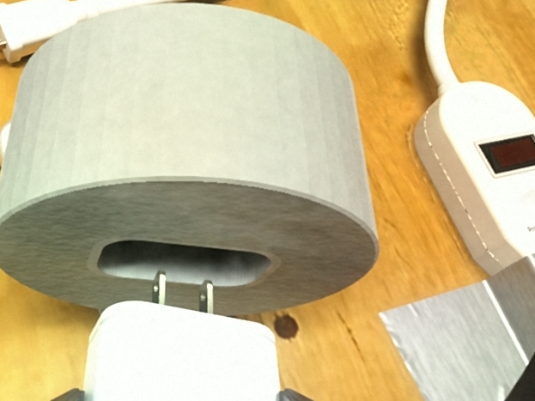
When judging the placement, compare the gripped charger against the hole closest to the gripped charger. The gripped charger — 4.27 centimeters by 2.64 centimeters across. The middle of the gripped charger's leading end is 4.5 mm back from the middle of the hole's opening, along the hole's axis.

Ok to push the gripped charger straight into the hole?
Not yet. Tilt the gripped charger's tail end 13° away from the viewer, pivoting on its leading end. Twist it 6° anticlockwise, as seen from its tail end. Move the gripped charger 2.9 mm away from the viewer. Then slide it straight in.
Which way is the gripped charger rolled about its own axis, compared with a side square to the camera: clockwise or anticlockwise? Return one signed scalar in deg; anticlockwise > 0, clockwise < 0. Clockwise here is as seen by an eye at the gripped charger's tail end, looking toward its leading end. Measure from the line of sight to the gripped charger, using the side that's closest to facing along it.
-19
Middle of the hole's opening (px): (183, 264)
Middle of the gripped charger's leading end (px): (182, 278)
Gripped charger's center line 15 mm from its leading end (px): (182, 333)
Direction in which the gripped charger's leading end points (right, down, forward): [0.00, -0.66, 0.75]
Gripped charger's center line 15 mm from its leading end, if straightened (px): (181, 339)
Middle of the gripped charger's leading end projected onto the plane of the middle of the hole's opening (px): (183, 261)
